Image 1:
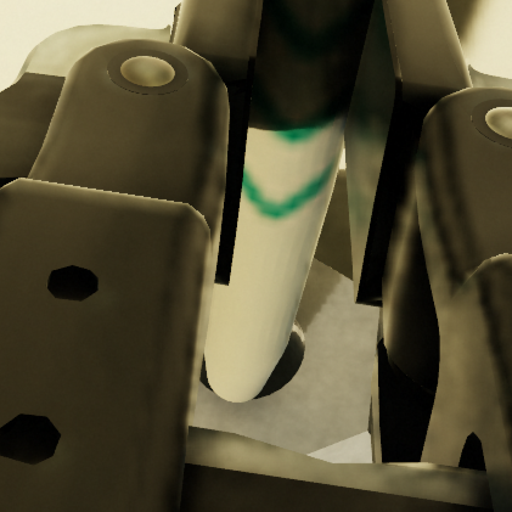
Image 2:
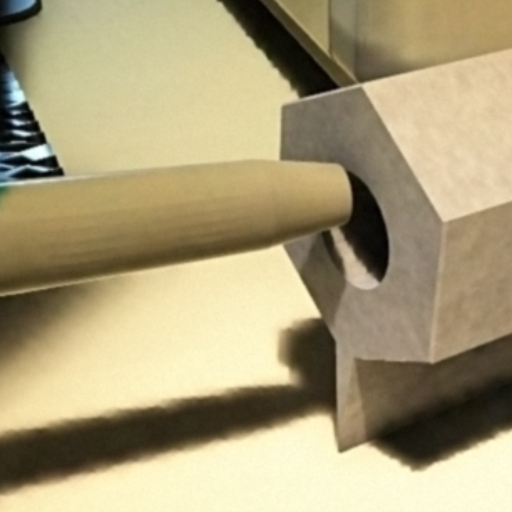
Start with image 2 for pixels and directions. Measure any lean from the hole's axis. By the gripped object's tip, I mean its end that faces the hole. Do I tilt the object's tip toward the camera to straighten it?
No.

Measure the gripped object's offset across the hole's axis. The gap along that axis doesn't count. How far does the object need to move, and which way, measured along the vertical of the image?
5.3 mm toward the bottom

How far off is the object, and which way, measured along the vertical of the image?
5.3 mm toward the top

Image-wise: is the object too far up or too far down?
Too far up

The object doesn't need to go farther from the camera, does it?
Yes, it does.

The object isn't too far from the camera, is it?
No, it isn't.

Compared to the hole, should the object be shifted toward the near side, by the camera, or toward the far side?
Toward the far side, 4.0 mm.

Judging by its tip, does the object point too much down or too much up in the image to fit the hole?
down

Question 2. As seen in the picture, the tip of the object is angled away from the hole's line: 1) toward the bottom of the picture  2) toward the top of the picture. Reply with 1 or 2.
1
